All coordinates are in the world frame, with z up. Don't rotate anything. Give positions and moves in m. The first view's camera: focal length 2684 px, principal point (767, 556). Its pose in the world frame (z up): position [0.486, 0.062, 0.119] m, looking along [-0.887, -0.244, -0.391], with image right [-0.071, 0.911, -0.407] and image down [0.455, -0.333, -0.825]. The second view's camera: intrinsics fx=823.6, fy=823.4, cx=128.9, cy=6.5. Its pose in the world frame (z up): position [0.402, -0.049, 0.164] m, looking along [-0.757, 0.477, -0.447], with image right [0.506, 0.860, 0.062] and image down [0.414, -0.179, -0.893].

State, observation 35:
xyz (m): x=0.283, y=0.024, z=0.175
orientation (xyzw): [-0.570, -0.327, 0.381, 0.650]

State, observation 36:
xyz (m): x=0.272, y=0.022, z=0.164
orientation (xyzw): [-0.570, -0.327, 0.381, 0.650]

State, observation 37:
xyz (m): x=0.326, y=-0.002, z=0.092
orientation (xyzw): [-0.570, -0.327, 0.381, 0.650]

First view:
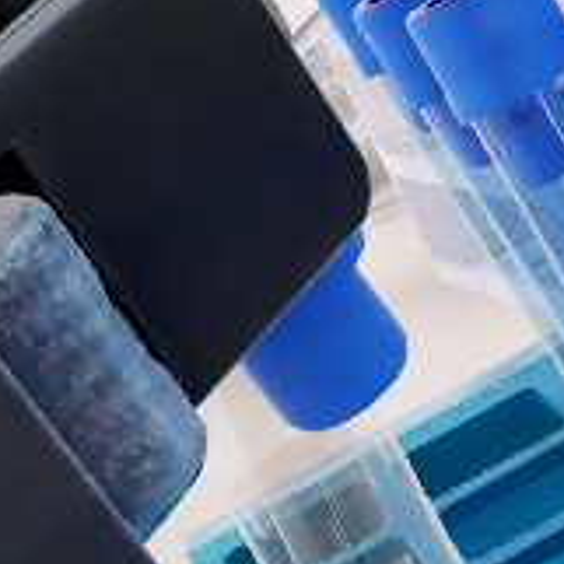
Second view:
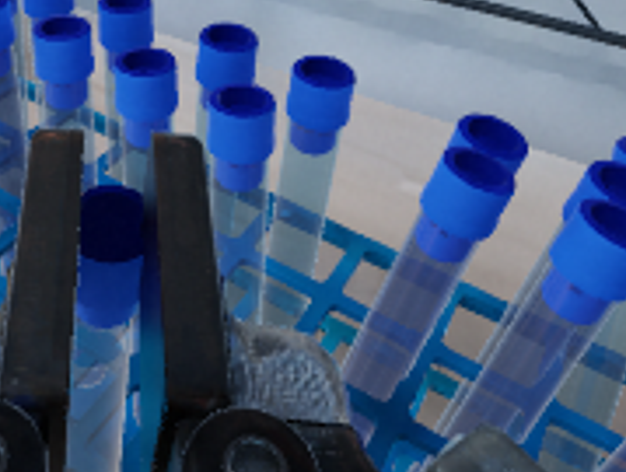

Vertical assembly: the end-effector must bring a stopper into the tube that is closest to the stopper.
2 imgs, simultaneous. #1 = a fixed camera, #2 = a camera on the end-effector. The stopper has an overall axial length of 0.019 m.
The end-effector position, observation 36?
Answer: x=0.272, y=0.022, z=0.164
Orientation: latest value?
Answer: [-0.570, -0.327, 0.381, 0.650]
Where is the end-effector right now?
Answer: x=0.326, y=-0.002, z=0.092
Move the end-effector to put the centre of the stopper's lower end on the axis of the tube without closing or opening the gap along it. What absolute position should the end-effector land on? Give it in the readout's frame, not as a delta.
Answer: x=0.329, y=-0.006, z=0.092
